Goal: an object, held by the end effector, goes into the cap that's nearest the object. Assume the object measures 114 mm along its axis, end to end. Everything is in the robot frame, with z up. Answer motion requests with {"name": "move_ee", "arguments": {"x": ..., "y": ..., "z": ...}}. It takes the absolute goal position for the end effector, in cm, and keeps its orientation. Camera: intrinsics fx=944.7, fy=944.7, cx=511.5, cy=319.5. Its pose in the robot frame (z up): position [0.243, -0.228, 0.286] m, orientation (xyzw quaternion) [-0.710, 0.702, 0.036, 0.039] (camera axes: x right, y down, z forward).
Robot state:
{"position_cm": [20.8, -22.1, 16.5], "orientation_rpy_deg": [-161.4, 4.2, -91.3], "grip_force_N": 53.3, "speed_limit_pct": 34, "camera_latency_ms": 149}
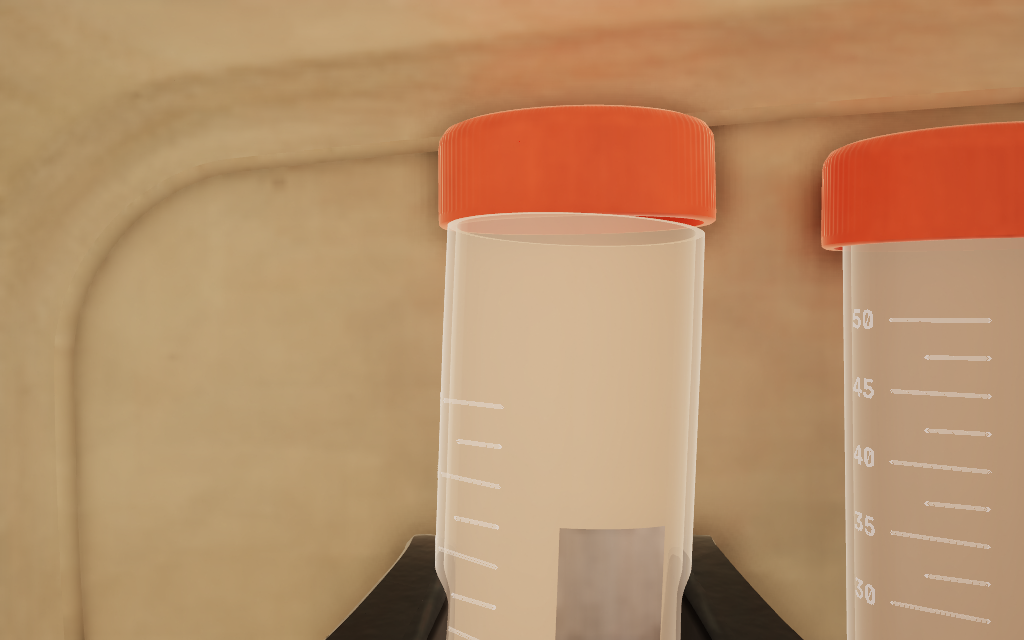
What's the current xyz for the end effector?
[20.8, -22.1, 16.5]
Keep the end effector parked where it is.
{"name": "move_ee", "arguments": {"x": 20.8, "y": -22.1, "z": 16.5}}
